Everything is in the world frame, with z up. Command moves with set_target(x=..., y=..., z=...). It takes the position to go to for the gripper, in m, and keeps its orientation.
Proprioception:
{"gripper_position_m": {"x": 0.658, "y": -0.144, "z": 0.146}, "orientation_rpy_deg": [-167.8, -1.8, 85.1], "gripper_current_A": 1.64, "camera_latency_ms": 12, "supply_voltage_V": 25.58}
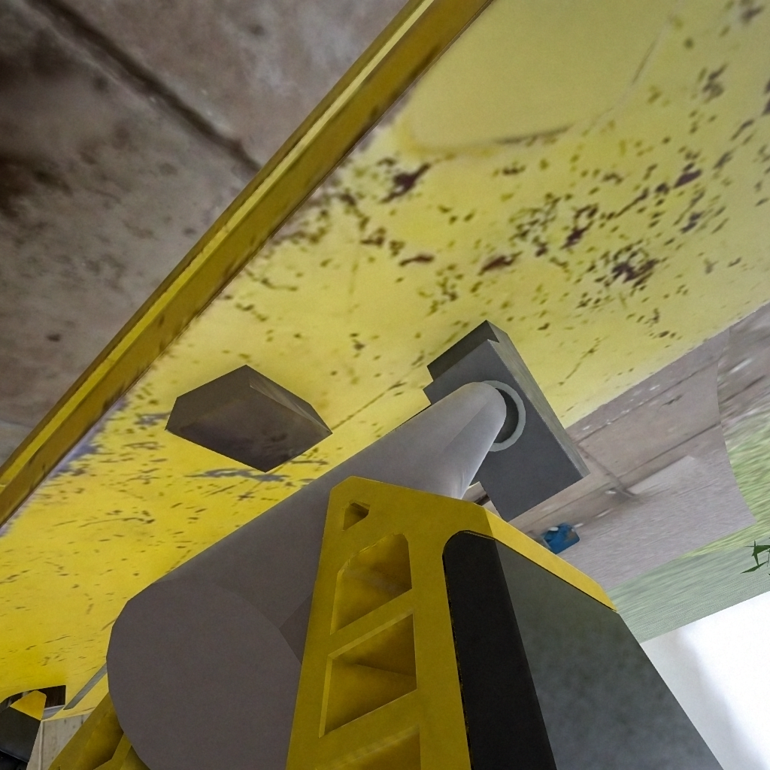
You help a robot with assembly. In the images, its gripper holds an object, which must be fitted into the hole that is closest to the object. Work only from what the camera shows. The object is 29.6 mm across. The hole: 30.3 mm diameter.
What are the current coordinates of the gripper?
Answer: {"x": 0.658, "y": -0.144, "z": 0.146}
